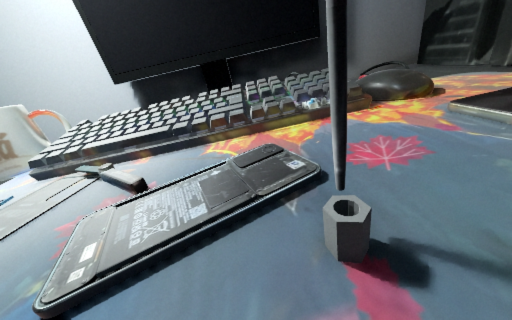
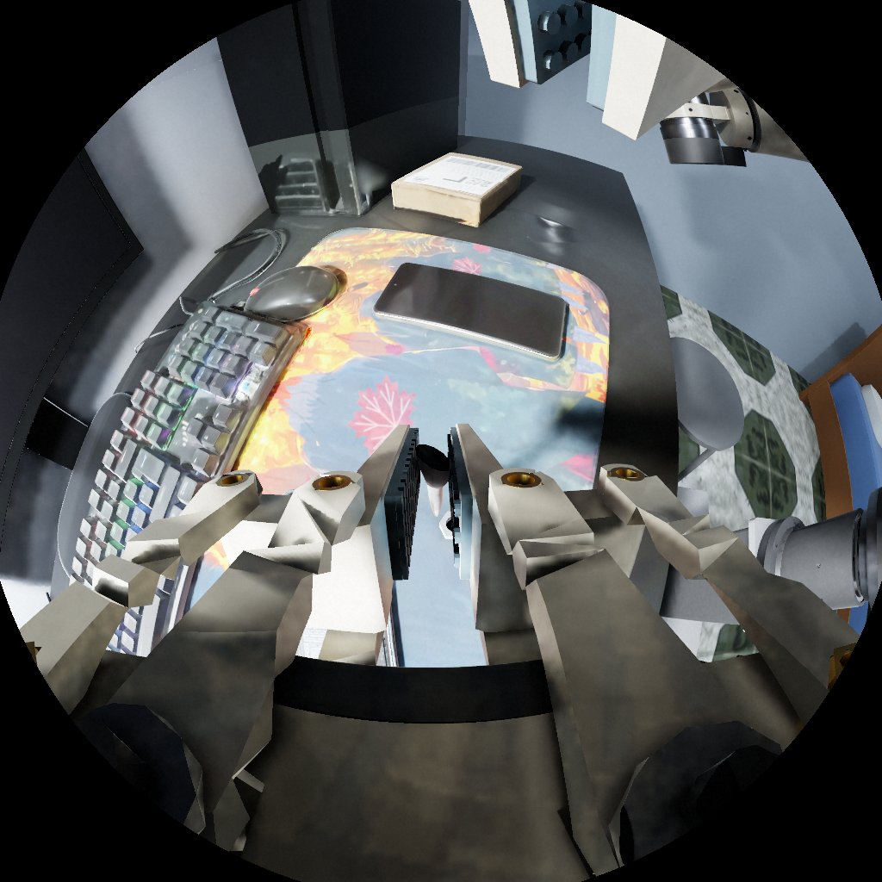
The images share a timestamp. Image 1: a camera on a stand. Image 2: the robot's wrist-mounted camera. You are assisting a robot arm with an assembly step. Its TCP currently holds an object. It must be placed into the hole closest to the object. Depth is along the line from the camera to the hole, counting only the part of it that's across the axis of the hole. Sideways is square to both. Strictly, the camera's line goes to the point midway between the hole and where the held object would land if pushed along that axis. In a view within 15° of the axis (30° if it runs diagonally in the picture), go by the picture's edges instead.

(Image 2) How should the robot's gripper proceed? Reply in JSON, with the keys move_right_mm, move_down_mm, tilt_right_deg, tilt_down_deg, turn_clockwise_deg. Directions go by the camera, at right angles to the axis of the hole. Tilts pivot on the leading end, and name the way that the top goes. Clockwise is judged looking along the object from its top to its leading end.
{"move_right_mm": 9.9, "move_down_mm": 6.1, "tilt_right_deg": 0, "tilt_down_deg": 0, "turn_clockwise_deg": 0}
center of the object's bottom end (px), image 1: (340, 188)
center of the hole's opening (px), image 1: (346, 207)
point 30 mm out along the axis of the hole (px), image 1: (345, 133)
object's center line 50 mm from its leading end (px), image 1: (337, 60)
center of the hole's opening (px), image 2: (453, 523)
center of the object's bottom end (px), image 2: (436, 513)
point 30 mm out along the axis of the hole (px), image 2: (456, 516)
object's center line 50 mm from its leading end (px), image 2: (435, 495)
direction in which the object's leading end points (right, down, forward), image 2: [0.00, 0.37, 0.93]
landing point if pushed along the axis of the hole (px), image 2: (436, 513)
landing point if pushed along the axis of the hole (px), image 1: (340, 189)
